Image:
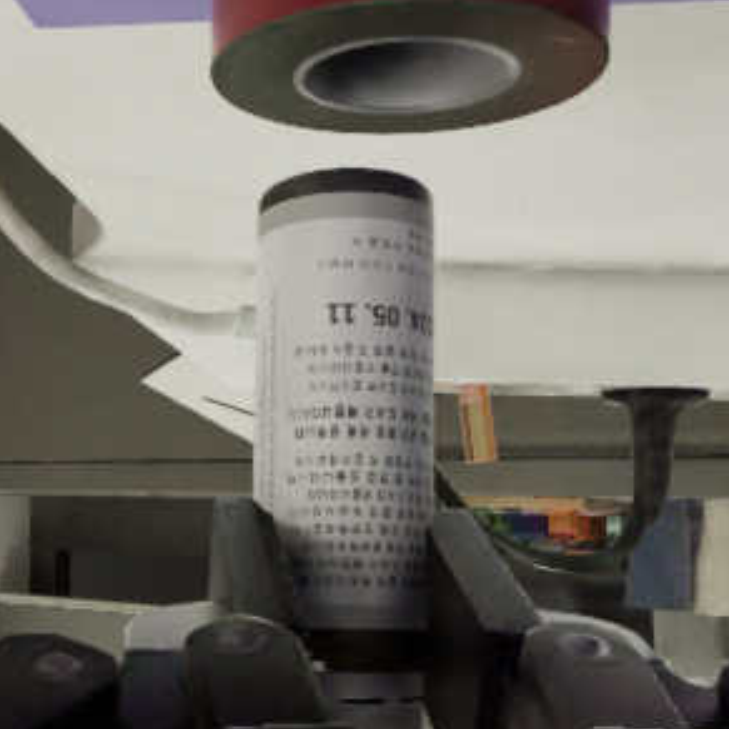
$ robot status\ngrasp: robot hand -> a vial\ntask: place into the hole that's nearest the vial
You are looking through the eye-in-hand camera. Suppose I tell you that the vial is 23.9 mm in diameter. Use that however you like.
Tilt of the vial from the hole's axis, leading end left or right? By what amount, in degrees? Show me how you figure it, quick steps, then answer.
Leading end at [345, 194]
50 mm back along its center line: [341, 560]
If it were straight, that would be at [336, 560]
The difference has a component of 6.2 px right
At about 7.47 px/mm, that's 6.2 / 7.47 = 0.8 mm
Its rear end leans asin(0.8 / 50) = 1° that way, so its leading end points left
Answer: left, 1 degree
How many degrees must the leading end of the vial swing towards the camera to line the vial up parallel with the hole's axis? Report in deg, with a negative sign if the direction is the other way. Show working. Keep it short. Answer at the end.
If it were straight, the vial would be seen about 76° from end-on
It's seen about 71° from end-on
Its rear end leans 76 - 71 = 5° closer to the camera, so its leading end points farther from the camera
Answer: +5
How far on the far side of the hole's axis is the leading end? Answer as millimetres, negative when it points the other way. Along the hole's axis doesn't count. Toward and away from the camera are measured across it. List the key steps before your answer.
Leading end at [345, 194], hole at [405, 78]
Gap along the axis ≈ 14.6 mm
Pushed straight in, it lands at [348, 87]
Its miss has a component of 7.0 px farther from the camera
Scale that way ≈ 2.5 px/mm
Offset = 7.0 / 2.5 = 2.8 mm
Answer: +2.8
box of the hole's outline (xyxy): [303, 41, 509, 109]
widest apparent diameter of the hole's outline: 206 px
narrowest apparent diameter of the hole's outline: 68 px
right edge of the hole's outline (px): [509, 75]
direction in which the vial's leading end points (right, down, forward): [0.02, -1.00, 0.08]
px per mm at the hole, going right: 7.6
